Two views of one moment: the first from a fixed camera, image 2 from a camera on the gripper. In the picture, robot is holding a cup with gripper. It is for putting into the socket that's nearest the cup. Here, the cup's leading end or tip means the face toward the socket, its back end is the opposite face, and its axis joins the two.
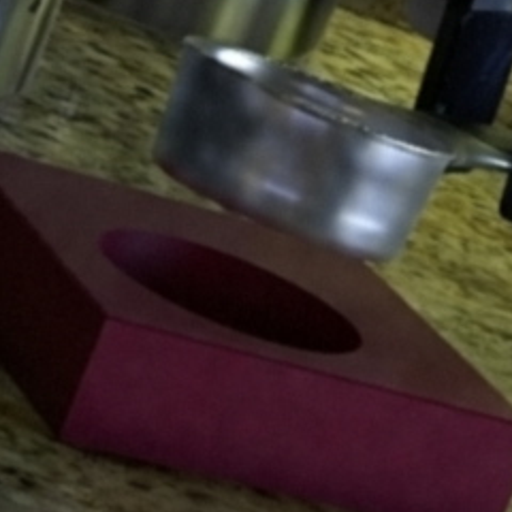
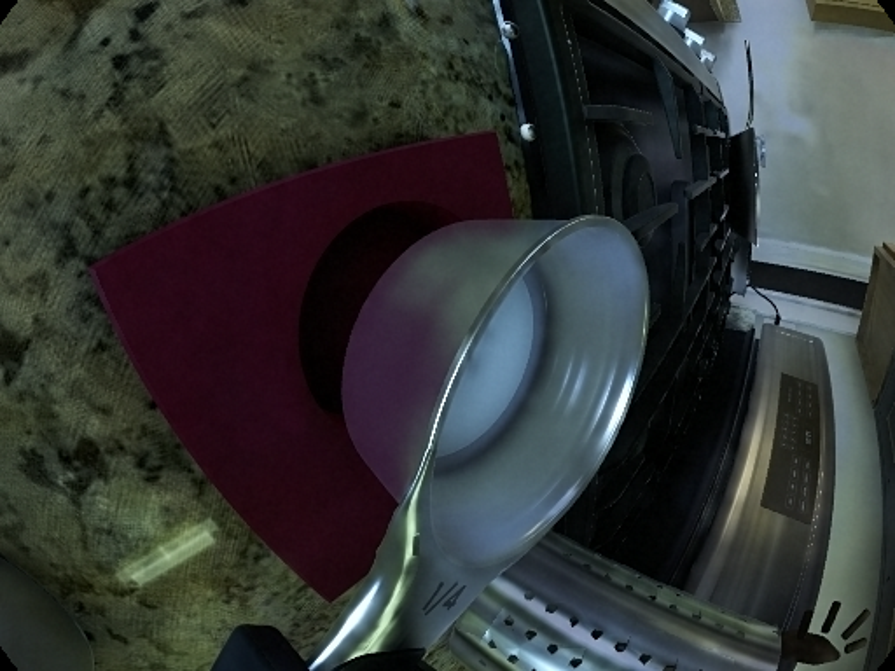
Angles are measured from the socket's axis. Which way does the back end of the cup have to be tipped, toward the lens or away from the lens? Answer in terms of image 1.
Toward the lens

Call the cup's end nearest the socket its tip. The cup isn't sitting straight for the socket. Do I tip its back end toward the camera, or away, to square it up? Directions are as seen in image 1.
Toward

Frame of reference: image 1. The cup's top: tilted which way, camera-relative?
Away from the camera.

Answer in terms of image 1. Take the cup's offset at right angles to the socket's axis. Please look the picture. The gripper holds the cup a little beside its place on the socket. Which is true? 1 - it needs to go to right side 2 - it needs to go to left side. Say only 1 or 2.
2

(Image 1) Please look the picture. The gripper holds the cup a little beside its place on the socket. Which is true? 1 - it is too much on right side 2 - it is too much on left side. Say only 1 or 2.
1

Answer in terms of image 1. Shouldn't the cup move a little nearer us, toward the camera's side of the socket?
Yes

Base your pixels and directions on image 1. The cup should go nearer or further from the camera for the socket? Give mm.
Nearer, 3.6 mm.

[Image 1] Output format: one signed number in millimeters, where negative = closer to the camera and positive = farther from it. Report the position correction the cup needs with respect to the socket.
-3.6
